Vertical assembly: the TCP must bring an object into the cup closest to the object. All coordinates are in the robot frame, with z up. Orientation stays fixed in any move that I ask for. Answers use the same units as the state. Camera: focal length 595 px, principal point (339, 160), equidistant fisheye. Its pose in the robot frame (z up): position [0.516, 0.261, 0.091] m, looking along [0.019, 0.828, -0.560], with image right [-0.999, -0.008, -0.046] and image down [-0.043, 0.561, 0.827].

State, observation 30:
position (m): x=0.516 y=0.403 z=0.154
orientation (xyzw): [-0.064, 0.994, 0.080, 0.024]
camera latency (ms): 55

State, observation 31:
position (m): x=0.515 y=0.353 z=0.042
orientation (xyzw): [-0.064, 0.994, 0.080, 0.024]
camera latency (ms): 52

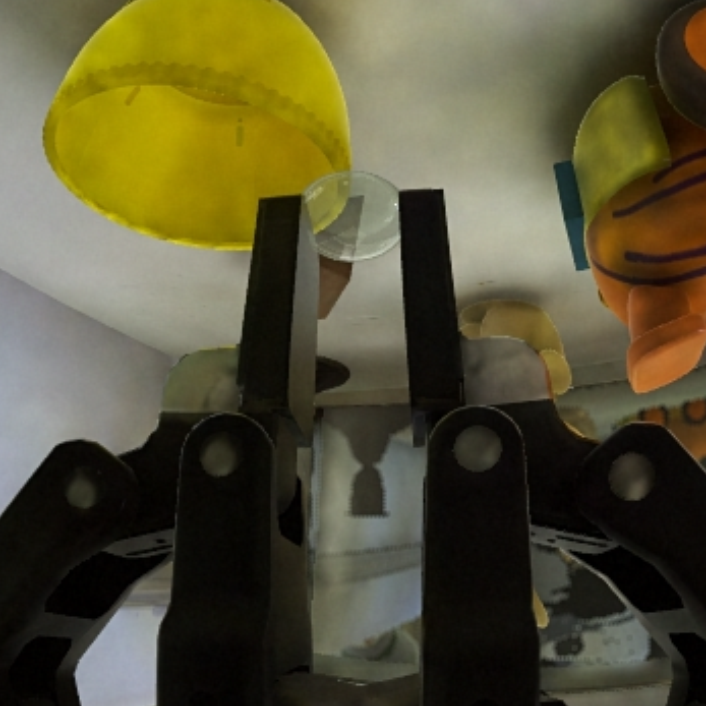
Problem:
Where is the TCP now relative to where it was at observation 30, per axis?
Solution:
x=-0.001 y=-0.050 z=-0.112

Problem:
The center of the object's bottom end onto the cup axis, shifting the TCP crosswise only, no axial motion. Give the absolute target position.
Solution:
x=0.544 y=0.353 z=0.042

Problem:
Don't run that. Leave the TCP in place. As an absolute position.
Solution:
x=0.515 y=0.353 z=0.042
